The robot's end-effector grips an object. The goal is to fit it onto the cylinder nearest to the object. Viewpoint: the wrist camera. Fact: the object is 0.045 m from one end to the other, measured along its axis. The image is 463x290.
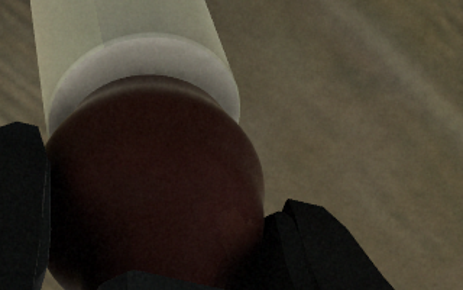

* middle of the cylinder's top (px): [145, 122]
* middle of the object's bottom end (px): [148, 146]
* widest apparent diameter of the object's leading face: 176 px
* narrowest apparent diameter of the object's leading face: 140 px
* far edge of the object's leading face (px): [165, 212]
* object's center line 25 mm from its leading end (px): [149, 261]
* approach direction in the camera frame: [-0.13, -0.61, 0.78]
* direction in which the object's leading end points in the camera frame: [0.01, -0.63, 0.78]
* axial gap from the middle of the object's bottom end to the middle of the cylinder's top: 3.5 mm
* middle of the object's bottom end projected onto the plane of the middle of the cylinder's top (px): [145, 132]

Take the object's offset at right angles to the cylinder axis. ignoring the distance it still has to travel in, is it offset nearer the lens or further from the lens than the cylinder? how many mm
further from the lens, 1.7 mm

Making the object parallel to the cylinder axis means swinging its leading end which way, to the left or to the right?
left

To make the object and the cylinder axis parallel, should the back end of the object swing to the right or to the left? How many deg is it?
right, 8°
